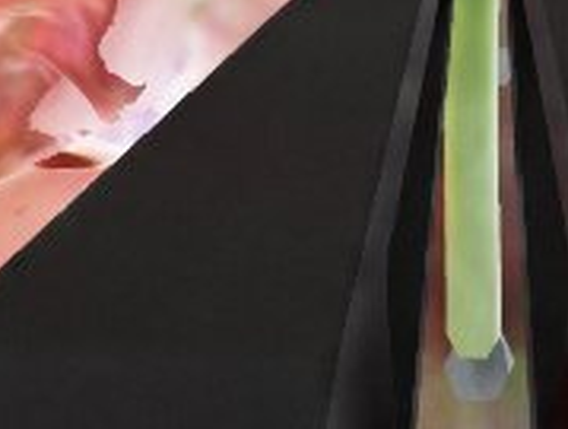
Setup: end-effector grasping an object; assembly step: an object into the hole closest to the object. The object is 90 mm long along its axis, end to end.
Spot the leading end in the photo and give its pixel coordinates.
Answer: [473, 335]
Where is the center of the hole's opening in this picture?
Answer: [479, 363]
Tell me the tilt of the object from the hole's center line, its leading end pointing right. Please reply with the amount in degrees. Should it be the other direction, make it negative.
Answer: -13
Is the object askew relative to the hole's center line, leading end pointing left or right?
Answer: left
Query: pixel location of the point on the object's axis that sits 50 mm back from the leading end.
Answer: [479, 21]
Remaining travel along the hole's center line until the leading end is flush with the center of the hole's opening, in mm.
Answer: 6.1 mm
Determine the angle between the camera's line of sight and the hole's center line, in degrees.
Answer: 31 deg
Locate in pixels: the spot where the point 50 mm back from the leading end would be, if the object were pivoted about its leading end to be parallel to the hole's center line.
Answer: [410, 80]
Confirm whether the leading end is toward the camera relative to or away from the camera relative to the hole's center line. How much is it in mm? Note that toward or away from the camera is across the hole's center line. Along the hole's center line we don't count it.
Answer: away, 0.2 mm
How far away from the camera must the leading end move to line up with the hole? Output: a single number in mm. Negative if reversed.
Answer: -0.2
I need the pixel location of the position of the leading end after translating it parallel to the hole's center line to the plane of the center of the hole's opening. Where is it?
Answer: [480, 361]
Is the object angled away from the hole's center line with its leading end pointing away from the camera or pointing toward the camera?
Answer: toward
